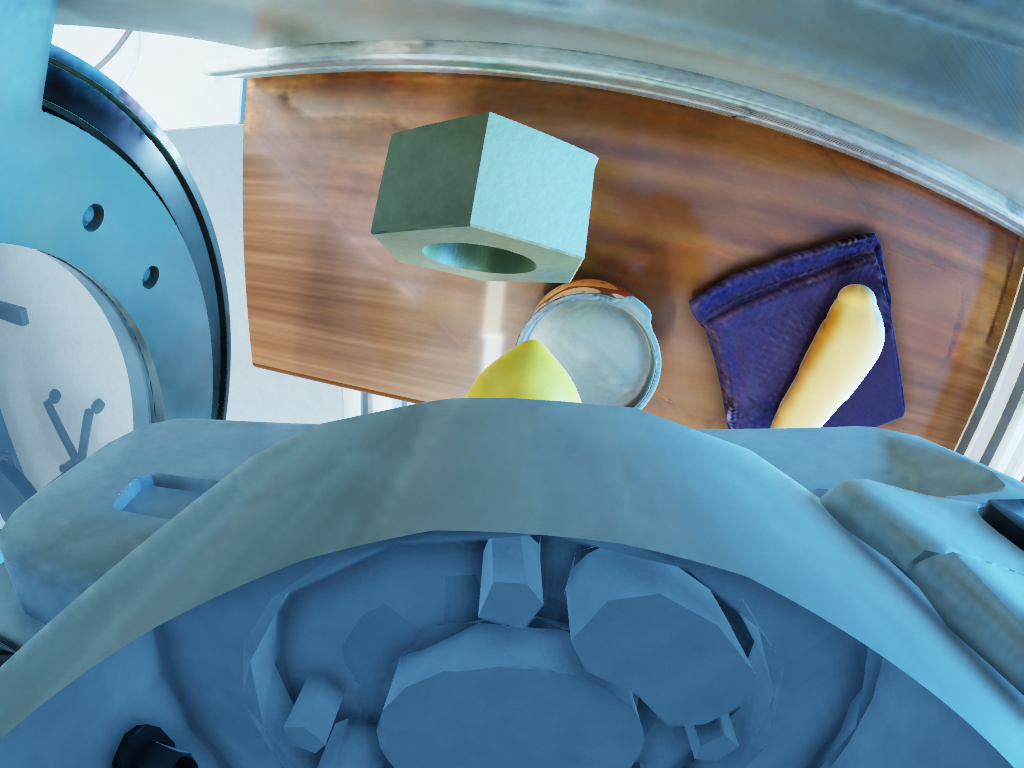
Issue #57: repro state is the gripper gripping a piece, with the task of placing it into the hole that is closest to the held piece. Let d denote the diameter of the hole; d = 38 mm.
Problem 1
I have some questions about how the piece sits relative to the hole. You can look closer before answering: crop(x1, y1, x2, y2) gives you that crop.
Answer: crop(380, 160, 760, 540)
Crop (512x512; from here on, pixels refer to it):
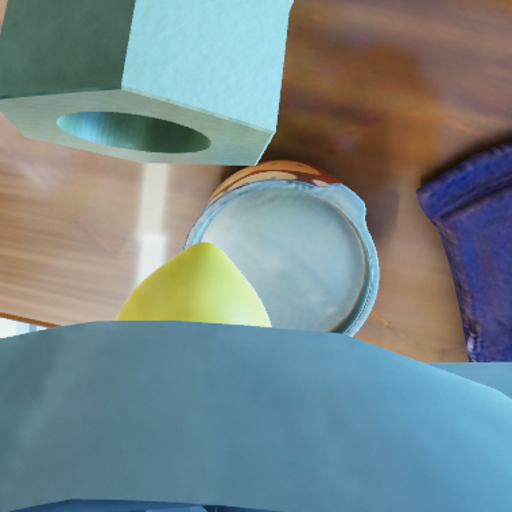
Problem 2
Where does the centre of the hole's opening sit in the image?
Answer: [133, 134]
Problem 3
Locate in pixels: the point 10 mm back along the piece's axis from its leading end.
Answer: [201, 283]
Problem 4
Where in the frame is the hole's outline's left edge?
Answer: [57, 124]
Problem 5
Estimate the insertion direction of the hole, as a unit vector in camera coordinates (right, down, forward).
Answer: [0.14, -0.99, -0.01]
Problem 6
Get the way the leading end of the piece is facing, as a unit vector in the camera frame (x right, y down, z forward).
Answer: [0.13, -0.99, 0.07]
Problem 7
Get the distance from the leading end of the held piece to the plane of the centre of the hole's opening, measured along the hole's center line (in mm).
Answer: 23.9
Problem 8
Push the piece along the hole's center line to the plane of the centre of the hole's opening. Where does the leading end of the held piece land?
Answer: [219, 145]
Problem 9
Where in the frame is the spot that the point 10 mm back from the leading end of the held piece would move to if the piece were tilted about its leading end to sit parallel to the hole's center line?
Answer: [201, 283]
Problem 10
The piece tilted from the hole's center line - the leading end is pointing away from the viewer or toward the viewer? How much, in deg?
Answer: 4.2° away
